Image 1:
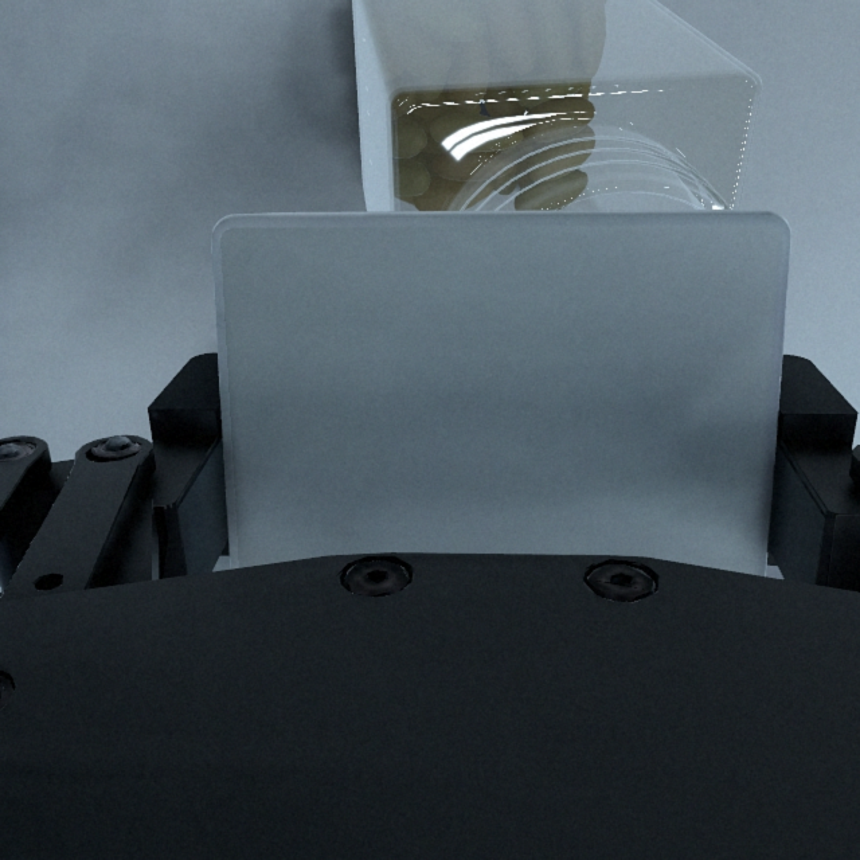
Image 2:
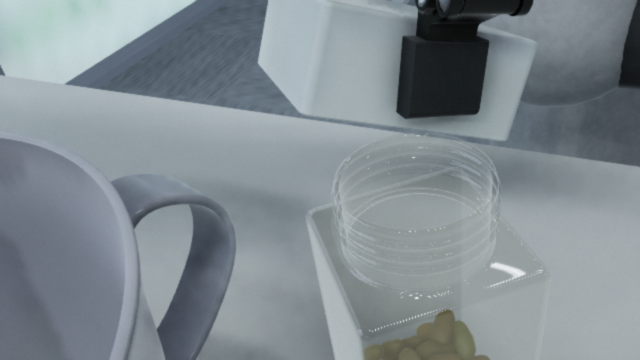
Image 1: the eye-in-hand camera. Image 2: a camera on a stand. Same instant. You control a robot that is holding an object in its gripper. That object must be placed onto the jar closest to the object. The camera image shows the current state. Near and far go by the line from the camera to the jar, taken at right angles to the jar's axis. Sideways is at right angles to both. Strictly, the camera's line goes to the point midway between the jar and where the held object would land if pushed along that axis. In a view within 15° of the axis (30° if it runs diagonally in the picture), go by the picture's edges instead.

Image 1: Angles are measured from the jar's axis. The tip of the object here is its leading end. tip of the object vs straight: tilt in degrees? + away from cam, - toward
+26°
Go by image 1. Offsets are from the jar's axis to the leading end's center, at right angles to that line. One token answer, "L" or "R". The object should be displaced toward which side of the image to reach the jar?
R
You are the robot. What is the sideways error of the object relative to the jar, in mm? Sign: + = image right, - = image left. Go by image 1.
-19 mm
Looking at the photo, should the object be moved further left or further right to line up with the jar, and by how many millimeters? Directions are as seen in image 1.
Further right, 19 mm
